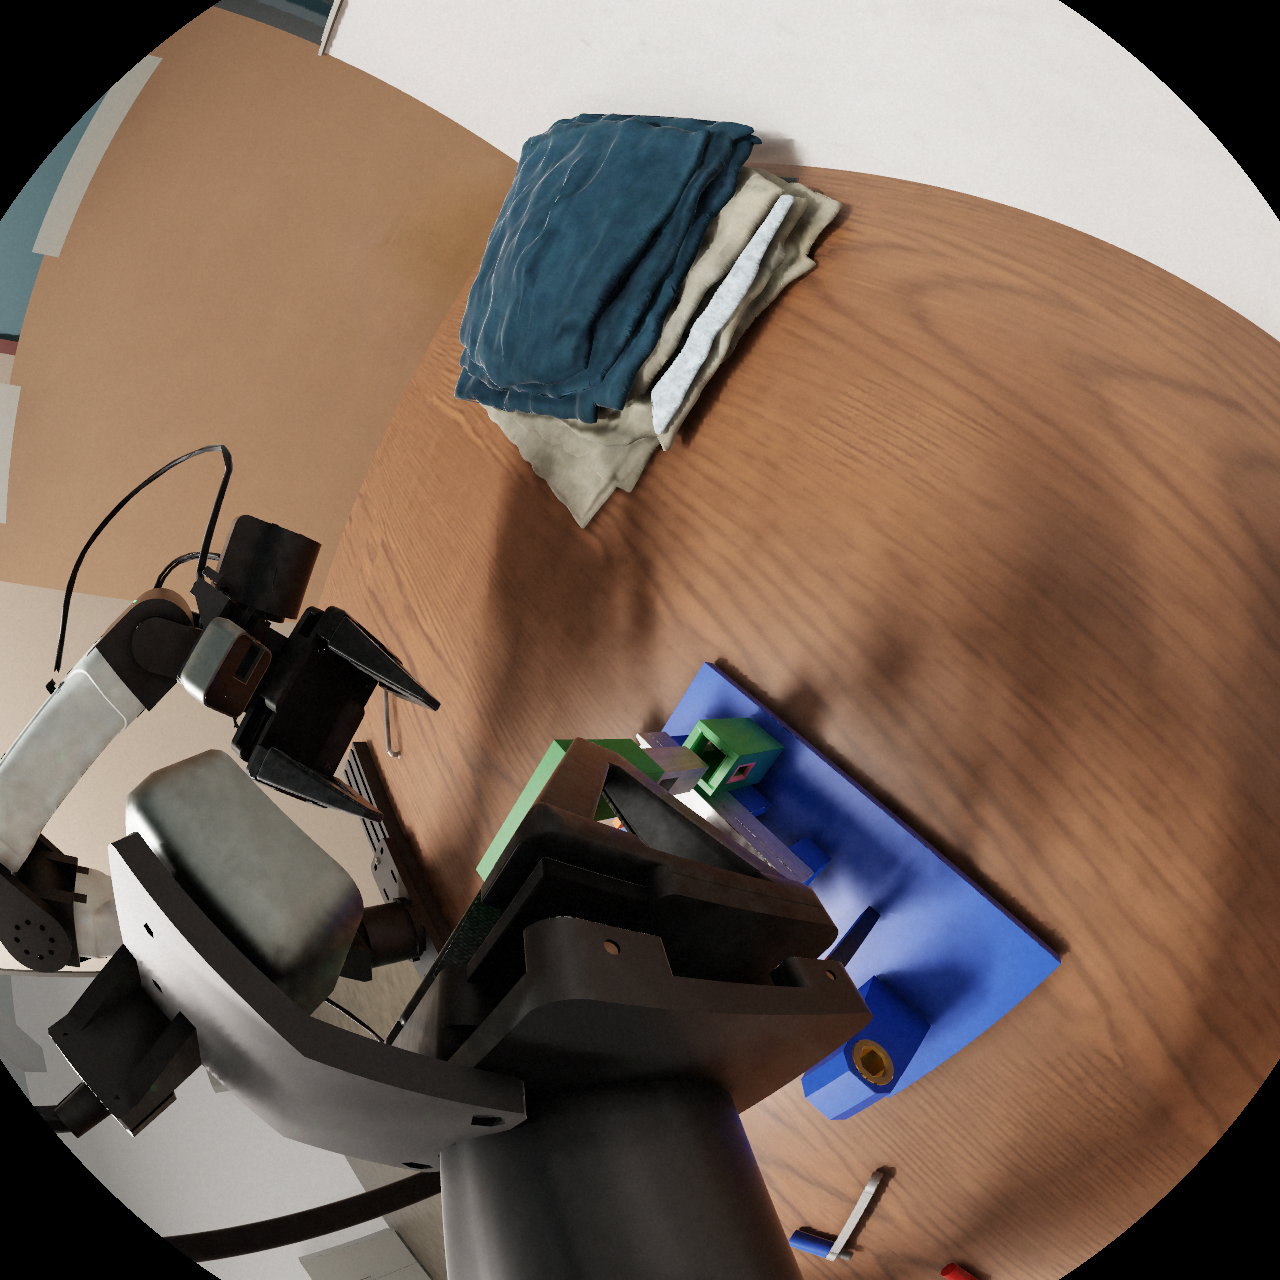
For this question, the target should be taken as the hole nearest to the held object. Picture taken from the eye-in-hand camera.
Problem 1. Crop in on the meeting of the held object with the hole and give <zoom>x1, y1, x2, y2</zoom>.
<zoom>590, 700, 740, 850</zoom>
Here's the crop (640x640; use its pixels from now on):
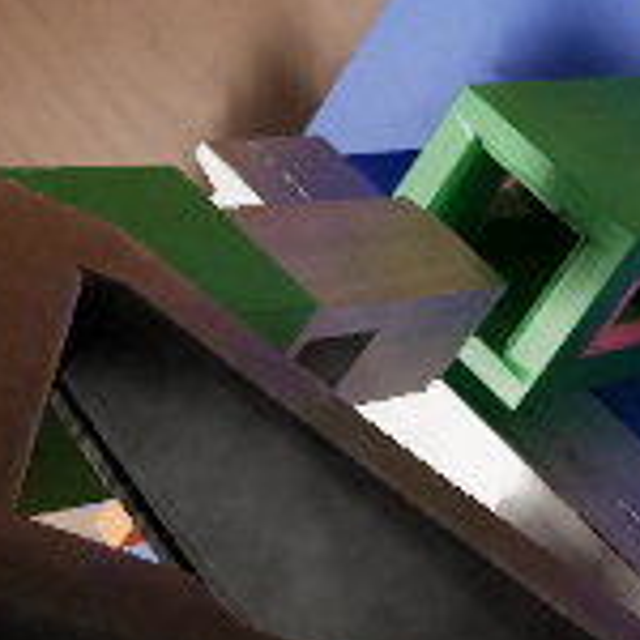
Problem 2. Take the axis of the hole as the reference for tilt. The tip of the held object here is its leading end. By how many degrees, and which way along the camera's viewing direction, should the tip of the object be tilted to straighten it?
5° toward the camera
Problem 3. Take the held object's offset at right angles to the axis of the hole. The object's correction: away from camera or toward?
Away from the camera.
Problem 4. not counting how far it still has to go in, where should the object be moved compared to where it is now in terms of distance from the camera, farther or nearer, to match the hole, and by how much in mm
farther, 1.7 mm
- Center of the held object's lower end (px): [441, 290]
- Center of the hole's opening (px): [489, 247]
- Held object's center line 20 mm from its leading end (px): [341, 304]
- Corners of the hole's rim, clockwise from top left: [477, 138], [585, 236], [501, 355], [398, 256]
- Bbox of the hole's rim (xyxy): [398, 138, 585, 355]
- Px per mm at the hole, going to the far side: 8.1
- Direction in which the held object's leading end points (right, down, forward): [0.55, 0.14, 0.82]
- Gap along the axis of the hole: 12.9 mm
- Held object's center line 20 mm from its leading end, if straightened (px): [324, 310]
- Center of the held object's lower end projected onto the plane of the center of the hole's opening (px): [508, 278]
